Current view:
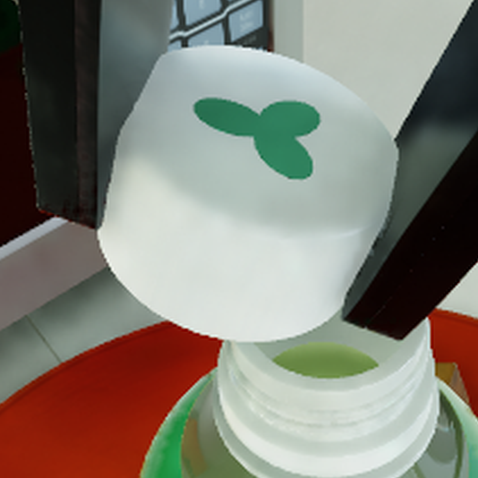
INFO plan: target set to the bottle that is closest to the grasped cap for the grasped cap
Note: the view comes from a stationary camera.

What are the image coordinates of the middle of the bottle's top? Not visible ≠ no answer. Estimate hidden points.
(326, 309)
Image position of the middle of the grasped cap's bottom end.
(227, 240)
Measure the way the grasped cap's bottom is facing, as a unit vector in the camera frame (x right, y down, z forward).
[-0.23, 0.61, 0.76]
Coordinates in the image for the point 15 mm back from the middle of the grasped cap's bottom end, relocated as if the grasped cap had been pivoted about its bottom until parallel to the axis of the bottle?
(216, 135)
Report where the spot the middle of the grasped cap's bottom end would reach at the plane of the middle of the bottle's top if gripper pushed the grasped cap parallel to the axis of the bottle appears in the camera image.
(235, 313)
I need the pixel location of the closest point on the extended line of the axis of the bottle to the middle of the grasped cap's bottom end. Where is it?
(329, 235)
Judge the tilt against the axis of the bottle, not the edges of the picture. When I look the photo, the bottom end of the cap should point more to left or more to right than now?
right
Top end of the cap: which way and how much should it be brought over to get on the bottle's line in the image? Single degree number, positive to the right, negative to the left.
-17.7°
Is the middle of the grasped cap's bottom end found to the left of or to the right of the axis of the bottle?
Left
